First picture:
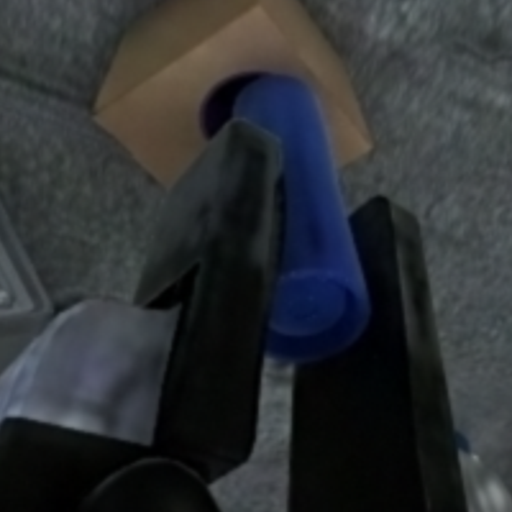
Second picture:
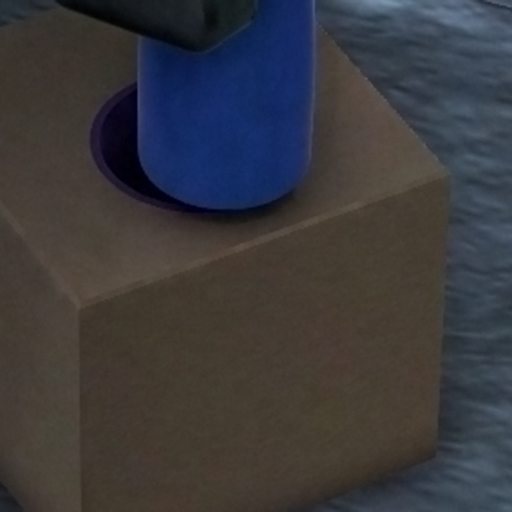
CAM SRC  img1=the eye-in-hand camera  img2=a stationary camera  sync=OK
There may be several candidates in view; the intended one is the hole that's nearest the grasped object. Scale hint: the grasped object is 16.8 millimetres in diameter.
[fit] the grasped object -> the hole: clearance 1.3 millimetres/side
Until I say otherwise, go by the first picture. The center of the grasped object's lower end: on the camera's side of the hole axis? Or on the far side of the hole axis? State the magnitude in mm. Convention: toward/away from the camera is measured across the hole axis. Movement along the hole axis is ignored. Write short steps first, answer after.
The first picture: leading end at (276, 112), hole at (253, 118)
The second picture: leading end at (224, 152), hole at (199, 140)
Let g be the gap along the axis, d the offset away from the first picture's camera, and s the offset to the right in the first picture
s ≈ 4.5 mm
In the first picture it looks -0.9 mm out along the axis: 0.56 g + 0.83 d - 0.03 s = -0.9
In the second picture it looks -1.1 mm out along the axis: 0.75 g + 0.02 d - 0.66 s = -1.1
Solving: g = 2.6 mm, d = -2.7 mm
Answer: camera's side, 2.7 mm
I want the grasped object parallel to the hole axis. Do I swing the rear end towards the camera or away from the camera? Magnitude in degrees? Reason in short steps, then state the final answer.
If it were straight, the grasped object would be seen about 34° from end-on
It's seen about 33° from end-on
Its rear end leans 34 - 33 = 1° towards the camera, so its leading end points away from the camera
Answer: away, 1°
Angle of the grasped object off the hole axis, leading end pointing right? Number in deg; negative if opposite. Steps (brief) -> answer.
Leading end at (276, 112)
30 mm back along its center line: (292, 228)
If it were straight, that would be at (289, 229)
The difference has a component of 2.6 px right
At about 7.01 px/mm, that's 2.6 / 7.01 = 0.4 mm
Its rear end leans asin(0.4 / 30) = 1° that way, so its leading end points left
Answer: -1
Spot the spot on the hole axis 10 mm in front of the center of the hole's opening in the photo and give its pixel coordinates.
(255, 149)
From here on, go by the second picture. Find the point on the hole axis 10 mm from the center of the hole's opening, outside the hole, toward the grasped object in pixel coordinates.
(200, 61)
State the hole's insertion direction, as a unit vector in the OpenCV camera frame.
[-0.06, 0.71, 0.70]
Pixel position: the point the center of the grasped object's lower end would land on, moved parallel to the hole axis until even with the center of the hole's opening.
(224, 171)
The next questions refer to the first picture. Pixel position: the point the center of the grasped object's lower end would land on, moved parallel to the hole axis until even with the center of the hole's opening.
(275, 105)
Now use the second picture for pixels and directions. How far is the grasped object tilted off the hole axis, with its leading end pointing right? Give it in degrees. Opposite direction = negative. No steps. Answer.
0
